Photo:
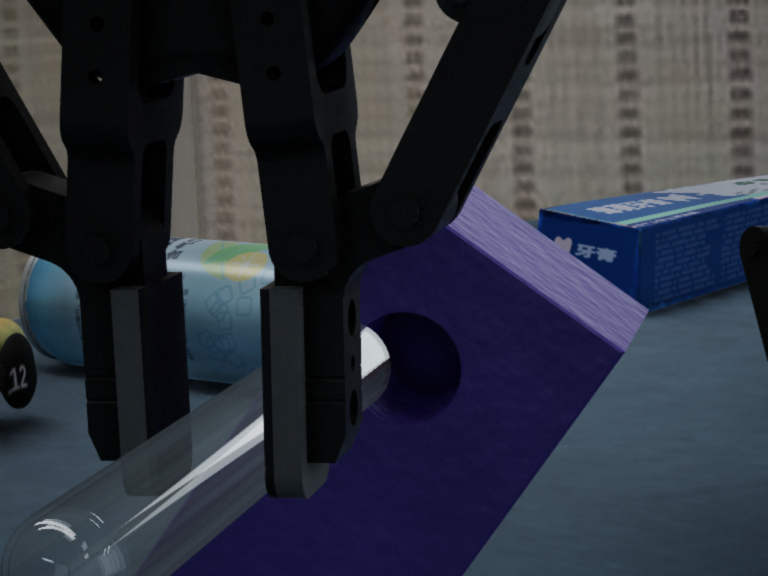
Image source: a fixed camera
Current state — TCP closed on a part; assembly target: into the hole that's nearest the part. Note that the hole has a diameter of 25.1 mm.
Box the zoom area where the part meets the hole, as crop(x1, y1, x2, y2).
crop(150, 176, 550, 576)
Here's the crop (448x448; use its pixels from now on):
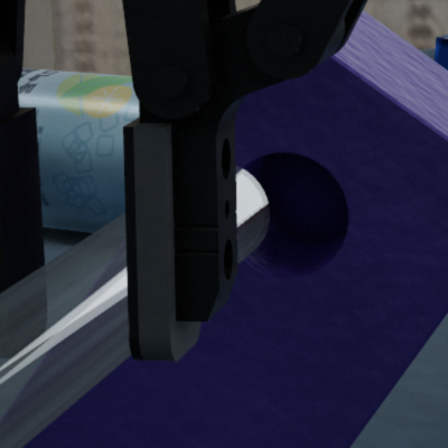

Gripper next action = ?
Shift the part 10 mm to the right and 3 mm toward the bottom of the picture. Then slide it straight in.

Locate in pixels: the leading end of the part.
x=219, y=212

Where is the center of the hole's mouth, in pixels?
x=285, y=215

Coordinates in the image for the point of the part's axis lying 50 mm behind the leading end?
x=158, y=257

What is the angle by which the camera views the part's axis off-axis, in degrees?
15°

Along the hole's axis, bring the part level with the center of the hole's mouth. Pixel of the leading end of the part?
x=234, y=199

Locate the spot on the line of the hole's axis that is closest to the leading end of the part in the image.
x=272, y=228
